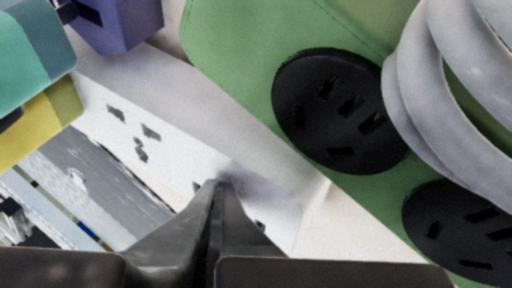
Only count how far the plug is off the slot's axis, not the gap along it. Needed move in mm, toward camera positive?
8.6 mm

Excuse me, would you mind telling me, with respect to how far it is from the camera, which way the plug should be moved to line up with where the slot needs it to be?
Nearer the camera

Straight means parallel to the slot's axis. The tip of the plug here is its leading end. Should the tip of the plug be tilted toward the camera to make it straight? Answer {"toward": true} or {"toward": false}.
{"toward": true}

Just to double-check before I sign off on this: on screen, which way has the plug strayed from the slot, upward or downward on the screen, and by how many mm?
Upward, 5.5 mm

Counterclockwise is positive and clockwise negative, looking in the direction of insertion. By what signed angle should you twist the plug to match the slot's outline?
-12°
